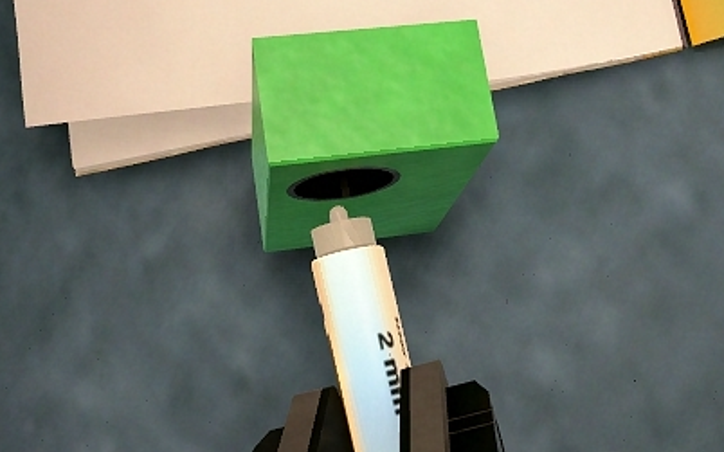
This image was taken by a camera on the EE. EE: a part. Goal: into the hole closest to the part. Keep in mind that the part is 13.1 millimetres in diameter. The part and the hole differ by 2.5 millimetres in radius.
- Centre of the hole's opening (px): (344, 184)
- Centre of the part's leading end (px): (336, 206)
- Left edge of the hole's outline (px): (293, 191)
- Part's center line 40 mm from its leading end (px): (386, 427)
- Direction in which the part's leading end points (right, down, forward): [-0.23, -0.96, 0.14]
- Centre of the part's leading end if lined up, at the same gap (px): (347, 204)
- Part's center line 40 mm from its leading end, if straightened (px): (369, 430)
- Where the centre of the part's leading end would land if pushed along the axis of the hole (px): (333, 186)

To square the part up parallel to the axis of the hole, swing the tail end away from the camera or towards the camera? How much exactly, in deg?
Towards, 4.8°

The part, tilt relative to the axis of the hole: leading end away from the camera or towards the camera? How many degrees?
Towards, 4.8°

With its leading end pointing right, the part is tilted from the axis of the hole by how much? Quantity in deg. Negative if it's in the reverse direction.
-4.2

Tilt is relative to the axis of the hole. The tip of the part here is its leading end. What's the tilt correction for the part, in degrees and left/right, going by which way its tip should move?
4.2° right

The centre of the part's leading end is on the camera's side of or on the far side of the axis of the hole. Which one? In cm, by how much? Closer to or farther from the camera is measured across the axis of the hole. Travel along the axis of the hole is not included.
Far side, 0.03 cm

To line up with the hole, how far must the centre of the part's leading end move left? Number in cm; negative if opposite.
-0.19
